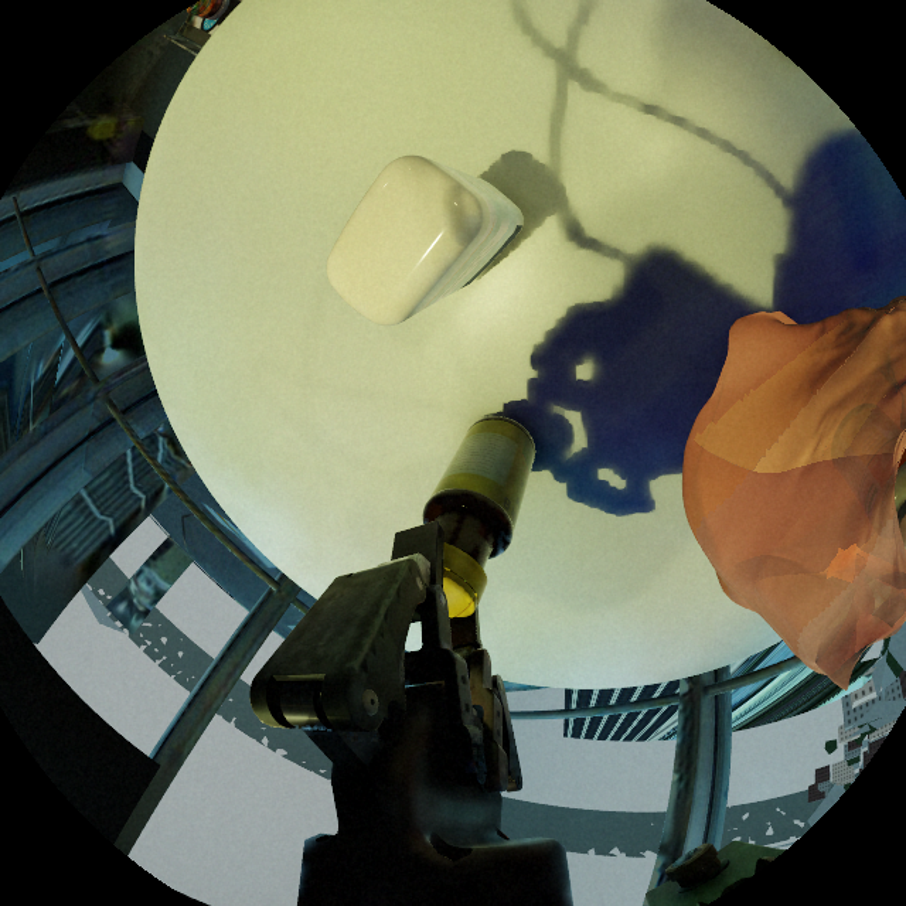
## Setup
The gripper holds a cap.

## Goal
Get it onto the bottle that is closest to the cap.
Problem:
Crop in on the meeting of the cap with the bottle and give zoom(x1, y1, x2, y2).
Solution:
zoom(360, 480, 510, 630)
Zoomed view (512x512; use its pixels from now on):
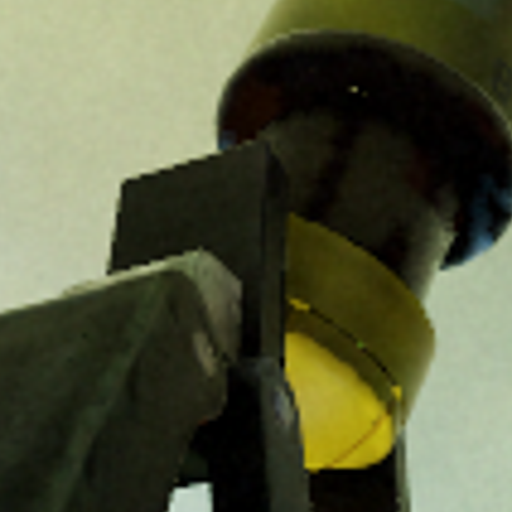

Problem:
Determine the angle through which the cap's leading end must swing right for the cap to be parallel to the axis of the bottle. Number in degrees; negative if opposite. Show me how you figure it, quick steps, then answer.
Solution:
Leading end at (303, 300)
10 mm back along its center line: (271, 357)
If it were straight, that would be at (278, 357)
The difference has a component of 6.7 px left
At about 7.5 px/mm, that's 6.7 / 7.5 = 0.9 mm
Its back end leans asin(0.9 / 10) = 5° that way, so its leading end points right
=> -5

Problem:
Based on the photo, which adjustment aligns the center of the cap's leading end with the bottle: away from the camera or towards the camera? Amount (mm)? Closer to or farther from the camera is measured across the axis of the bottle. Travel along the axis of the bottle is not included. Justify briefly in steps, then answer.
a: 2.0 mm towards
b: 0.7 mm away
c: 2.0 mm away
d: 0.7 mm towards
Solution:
Leading end at (303, 300), bottle at (308, 290)
Gap along the axis ≈ 3.2 mm
Pushed straight on, it lands at (311, 283)
Its miss has a component of 7.7 px towards the camera
Scale that way ≈ 3.85 px/mm
Offset = 7.7 / 3.85 = 2.0 mm
=> c

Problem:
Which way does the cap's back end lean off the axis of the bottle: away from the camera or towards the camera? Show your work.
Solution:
If it were straight, the cap would be seen about 58° from end-on
It's seen about 62° from end-on
Its back end leans 62 - 58 = 4° away from the camera, so its leading end points towards the camera
=> away

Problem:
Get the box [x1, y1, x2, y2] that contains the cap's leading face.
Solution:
[178, 203, 436, 384]

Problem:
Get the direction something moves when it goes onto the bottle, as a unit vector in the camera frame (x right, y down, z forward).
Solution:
[0.33, -0.57, 0.76]

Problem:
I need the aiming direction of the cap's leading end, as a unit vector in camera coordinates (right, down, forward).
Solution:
[0.42, -0.58, 0.70]

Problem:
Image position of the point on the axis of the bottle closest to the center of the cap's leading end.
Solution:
(301, 308)
